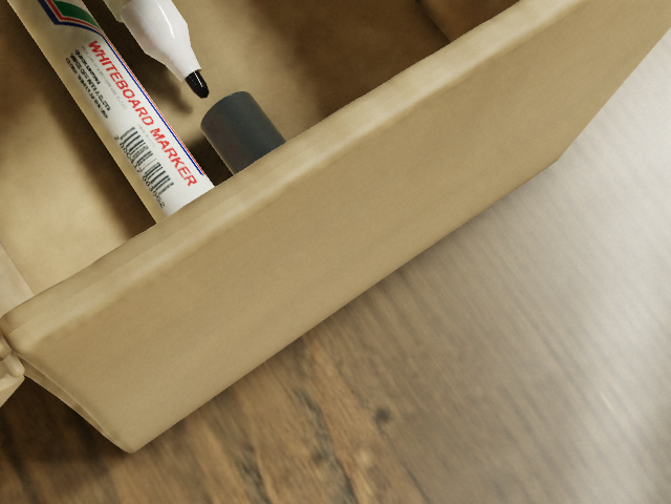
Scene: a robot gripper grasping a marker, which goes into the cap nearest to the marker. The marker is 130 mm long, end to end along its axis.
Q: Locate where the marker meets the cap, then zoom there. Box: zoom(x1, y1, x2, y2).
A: zoom(90, 30, 300, 240)
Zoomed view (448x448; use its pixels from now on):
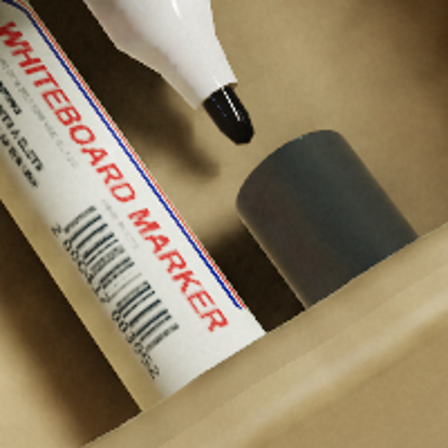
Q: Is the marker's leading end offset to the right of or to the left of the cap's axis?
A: left
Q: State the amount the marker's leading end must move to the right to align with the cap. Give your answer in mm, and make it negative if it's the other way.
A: 1.6
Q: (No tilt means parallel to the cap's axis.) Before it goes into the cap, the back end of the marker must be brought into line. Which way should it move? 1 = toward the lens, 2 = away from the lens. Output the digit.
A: 2
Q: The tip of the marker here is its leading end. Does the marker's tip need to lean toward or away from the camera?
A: It needs to lean toward the camera.
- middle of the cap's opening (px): (290, 175)
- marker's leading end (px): (249, 143)
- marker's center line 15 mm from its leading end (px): (174, 35)
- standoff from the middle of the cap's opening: 6.6 mm
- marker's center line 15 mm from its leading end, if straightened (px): (178, 49)
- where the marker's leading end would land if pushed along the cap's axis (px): (280, 186)
